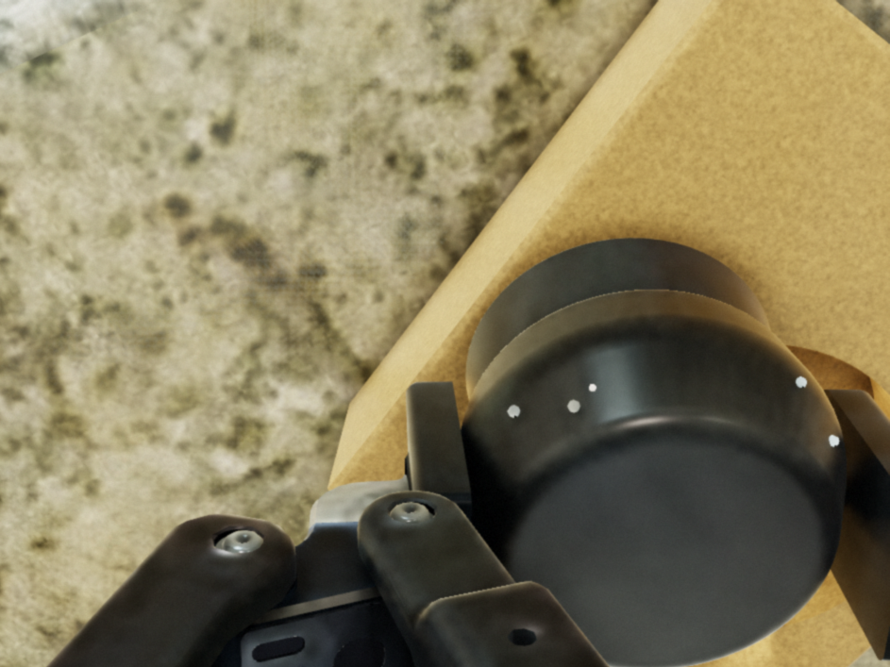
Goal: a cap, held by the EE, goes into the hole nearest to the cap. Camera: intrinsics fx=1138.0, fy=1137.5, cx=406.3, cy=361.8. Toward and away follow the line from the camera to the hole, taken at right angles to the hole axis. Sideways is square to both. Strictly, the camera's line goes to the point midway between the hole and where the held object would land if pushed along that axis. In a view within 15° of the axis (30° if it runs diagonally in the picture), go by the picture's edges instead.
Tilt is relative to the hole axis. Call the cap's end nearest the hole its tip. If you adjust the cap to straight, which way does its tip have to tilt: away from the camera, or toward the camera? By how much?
Away from the camera, 11 degrees
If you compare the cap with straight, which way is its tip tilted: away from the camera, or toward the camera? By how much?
Toward the camera, 11 degrees
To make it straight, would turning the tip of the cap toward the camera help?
No
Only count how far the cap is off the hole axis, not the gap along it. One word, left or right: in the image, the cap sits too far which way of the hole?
left
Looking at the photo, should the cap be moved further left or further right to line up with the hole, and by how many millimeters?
Further right, 14 mm
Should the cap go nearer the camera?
No
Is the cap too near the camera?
Yes
